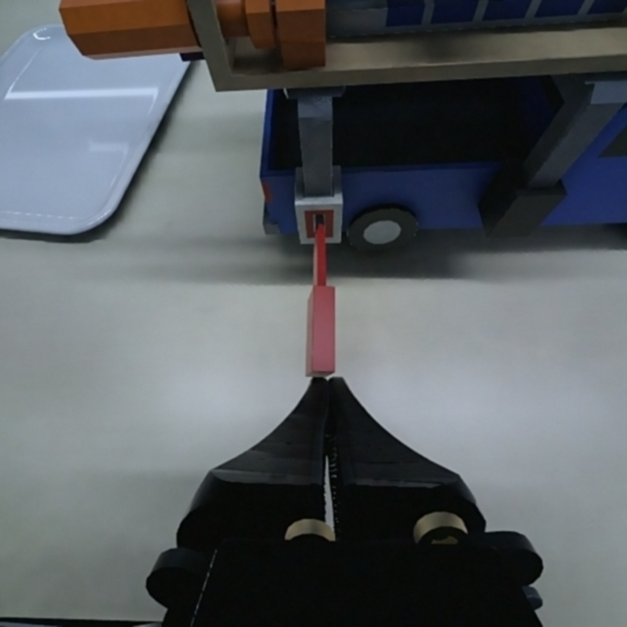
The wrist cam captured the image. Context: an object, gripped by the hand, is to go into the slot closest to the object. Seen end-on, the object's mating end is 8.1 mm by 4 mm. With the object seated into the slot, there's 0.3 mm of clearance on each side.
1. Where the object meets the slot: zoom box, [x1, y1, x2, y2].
[260, 160, 380, 280]
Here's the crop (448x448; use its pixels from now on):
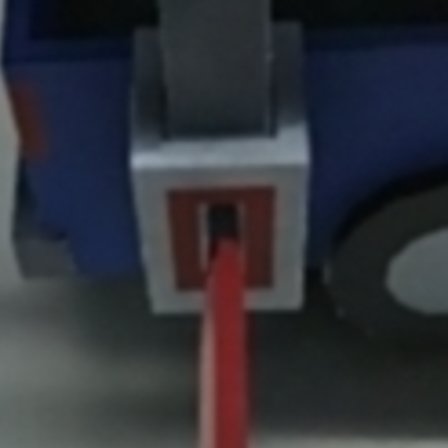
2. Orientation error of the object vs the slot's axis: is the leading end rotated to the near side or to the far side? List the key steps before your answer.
If it were straight, the object would be seen about 52° from end-on
It's seen about 56° from end-on
Its tail end leans 56 - 52 = 4° to the far side, so its leading end points to the near side
Answer: Near side
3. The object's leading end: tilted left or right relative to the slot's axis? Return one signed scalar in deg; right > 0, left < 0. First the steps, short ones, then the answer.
Leading end at (223, 251)
20 mm back along its center line: (221, 387)
If it were straight, that would be at (224, 381)
The difference has a component of 3.4 px left
At about 7.97 px/mm, that's 3.4 / 7.97 = 0.4 mm
Its tail end leans asin(0.4 / 20) = 1° that way, so its leading end points right
Answer: 1
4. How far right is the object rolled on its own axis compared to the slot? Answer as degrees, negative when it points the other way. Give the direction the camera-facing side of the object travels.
12
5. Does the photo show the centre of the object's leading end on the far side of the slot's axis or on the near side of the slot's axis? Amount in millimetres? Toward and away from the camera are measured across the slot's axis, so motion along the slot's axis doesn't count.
Near side, 2.6 mm
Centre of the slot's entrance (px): (222, 240)
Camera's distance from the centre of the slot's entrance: 16.0 cm
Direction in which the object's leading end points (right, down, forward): [0.02, -0.95, 0.32]
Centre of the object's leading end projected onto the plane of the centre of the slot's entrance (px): (223, 228)
